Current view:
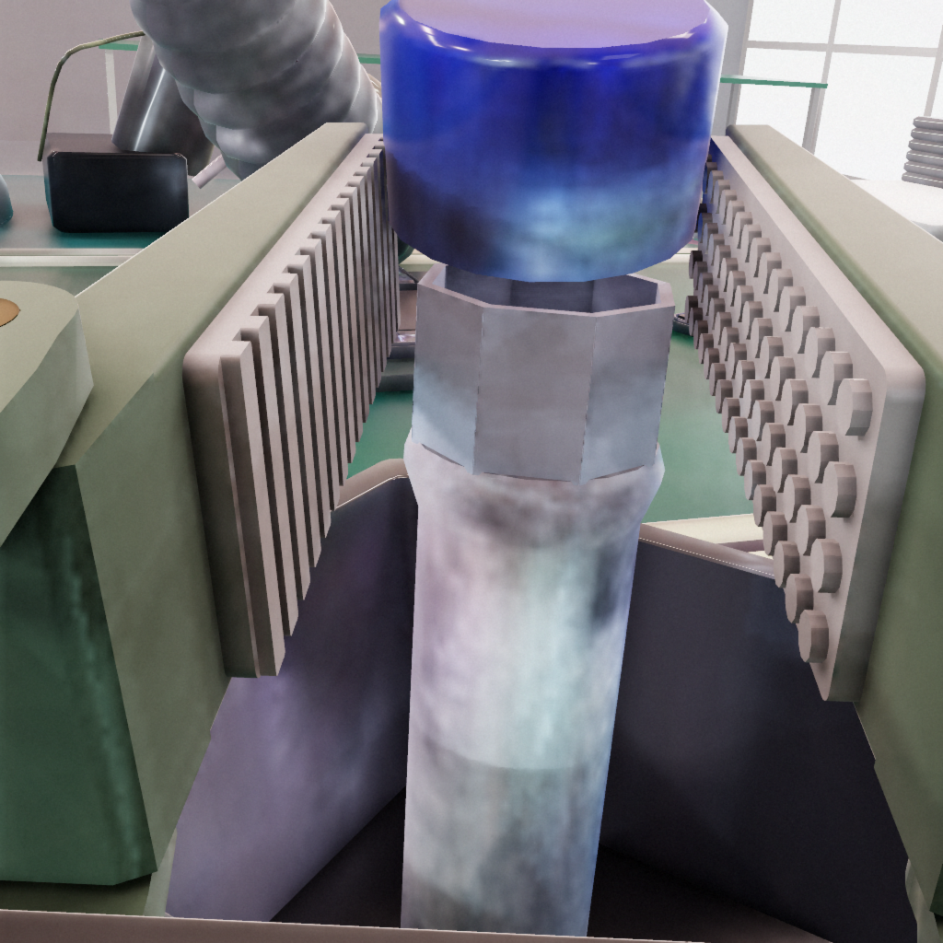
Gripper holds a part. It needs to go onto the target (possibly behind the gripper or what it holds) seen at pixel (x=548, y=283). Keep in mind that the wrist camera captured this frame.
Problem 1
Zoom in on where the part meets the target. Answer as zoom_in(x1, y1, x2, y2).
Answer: zoom_in(360, 0, 790, 430)
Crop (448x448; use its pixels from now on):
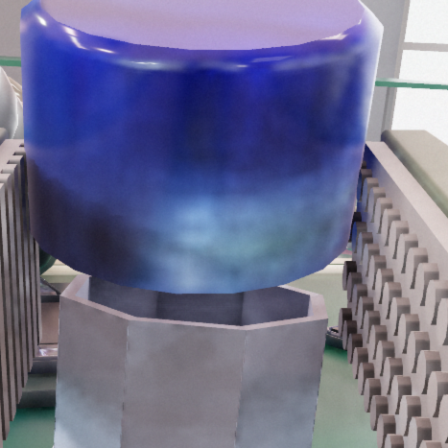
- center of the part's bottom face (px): (188, 217)
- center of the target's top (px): (196, 295)
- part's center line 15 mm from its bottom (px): (196, 72)
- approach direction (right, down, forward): [-0.06, 0.92, 0.38]
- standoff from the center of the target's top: 7.2 mm
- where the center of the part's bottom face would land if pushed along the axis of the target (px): (182, 284)

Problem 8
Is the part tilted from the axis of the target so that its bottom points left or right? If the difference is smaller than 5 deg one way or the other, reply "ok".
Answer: ok

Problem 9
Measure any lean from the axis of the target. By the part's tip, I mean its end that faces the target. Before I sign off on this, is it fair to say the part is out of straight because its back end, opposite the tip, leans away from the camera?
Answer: No

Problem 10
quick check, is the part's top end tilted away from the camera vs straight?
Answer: no

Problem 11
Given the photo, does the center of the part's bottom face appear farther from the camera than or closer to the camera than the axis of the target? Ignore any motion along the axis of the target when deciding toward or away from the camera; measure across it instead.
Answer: farther
